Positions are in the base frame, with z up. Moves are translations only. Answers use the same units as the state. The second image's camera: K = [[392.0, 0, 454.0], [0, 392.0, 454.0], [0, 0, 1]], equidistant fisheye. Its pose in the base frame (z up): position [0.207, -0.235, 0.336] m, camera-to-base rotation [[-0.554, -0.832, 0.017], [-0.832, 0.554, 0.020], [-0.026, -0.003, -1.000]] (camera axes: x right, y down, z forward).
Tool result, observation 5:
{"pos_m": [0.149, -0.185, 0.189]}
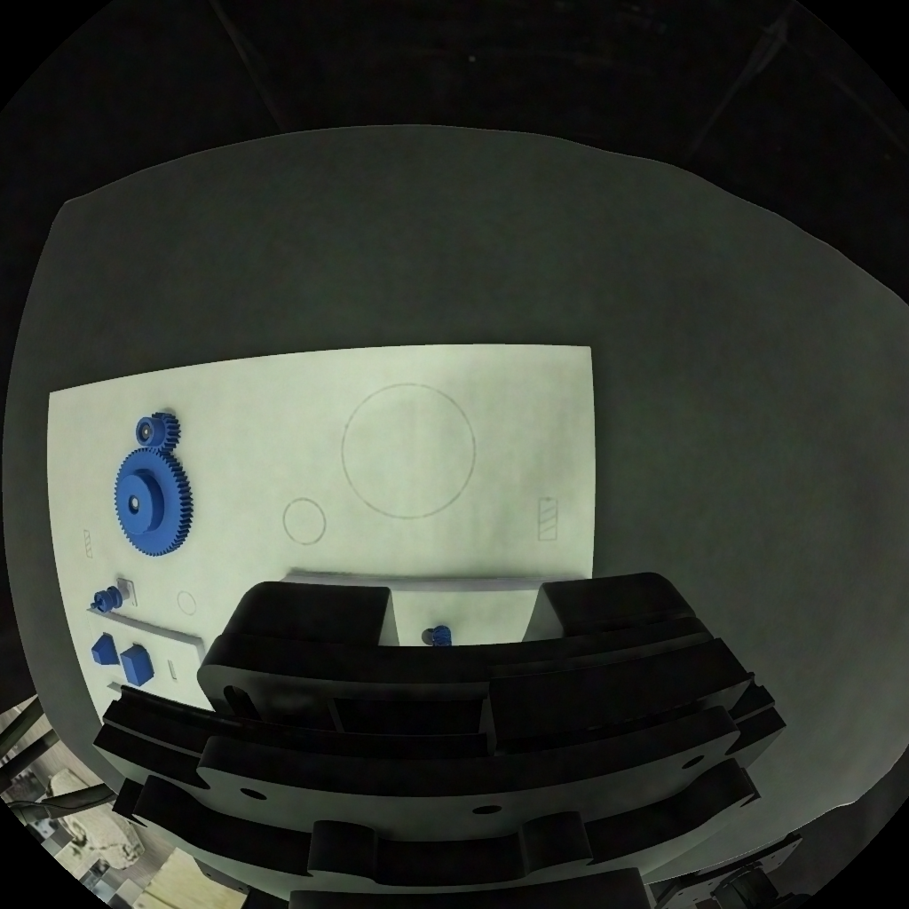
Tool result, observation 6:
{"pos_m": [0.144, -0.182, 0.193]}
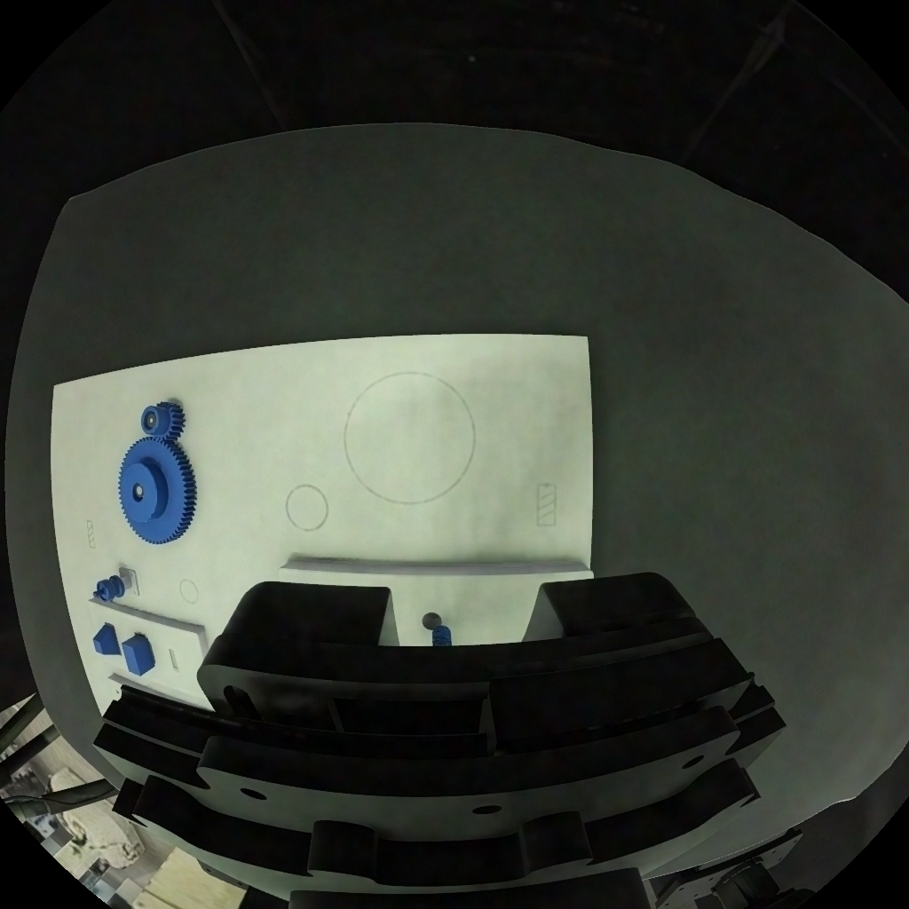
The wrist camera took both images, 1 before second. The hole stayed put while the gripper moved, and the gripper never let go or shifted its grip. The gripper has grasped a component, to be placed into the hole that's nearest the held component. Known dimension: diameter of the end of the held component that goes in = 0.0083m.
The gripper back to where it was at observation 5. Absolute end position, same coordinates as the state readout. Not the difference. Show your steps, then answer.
Now at [0.144, -0.182, 0.193]
Move by [0.005, -0.003, -0.004]
x: 0.144 + 0.005 = 0.149
y: -0.182 - 0.003 = -0.185
z: 0.193 - 0.004 = 0.189
Answer: [0.149, -0.185, 0.189]
